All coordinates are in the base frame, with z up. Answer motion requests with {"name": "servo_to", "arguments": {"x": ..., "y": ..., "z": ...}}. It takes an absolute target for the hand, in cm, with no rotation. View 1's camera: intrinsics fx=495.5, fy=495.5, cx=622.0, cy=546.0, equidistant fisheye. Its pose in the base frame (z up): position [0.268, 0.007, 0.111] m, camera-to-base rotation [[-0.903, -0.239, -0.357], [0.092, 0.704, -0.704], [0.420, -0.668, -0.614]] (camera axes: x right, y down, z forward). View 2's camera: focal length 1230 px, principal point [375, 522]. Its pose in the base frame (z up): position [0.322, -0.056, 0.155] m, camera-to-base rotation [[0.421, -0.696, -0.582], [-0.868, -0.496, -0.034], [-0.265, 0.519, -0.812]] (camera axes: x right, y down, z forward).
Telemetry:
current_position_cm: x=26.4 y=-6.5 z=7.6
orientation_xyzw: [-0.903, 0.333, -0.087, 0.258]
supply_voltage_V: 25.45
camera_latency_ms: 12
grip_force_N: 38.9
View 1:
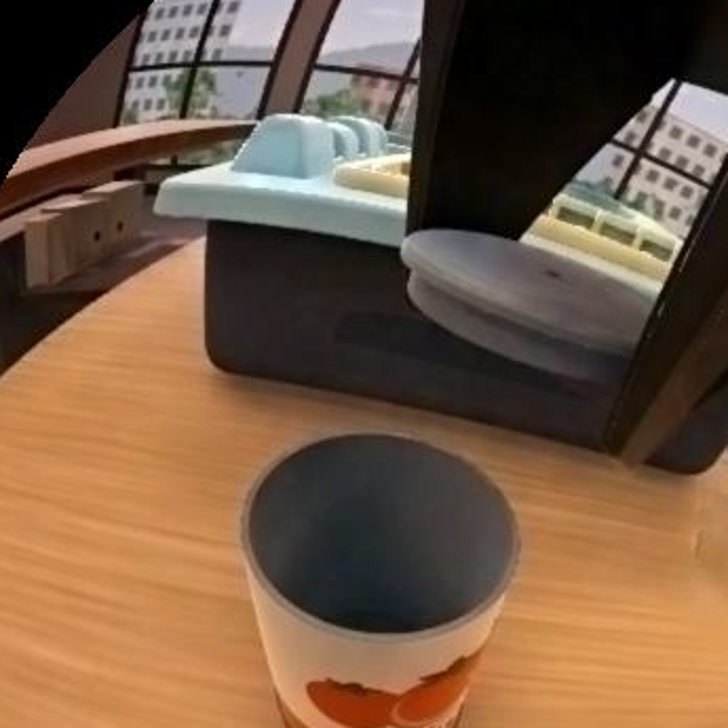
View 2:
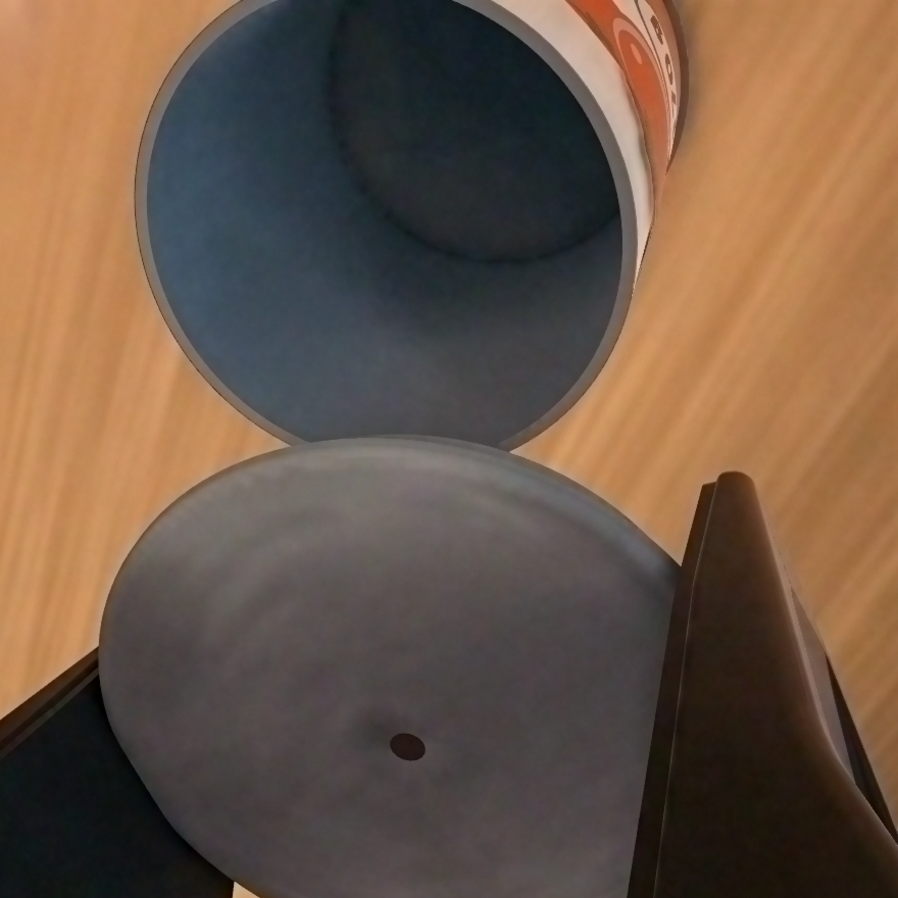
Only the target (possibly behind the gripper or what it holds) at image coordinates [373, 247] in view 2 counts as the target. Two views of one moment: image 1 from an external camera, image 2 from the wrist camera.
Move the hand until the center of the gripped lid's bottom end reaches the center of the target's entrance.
{"name": "servo_to", "arguments": {"x": 27.8, "y": -4.5, "z": 4.7}}
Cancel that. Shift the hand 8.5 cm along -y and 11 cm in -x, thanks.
{"name": "servo_to", "arguments": {"x": 15.4, "y": -15.0, "z": 7.6}}
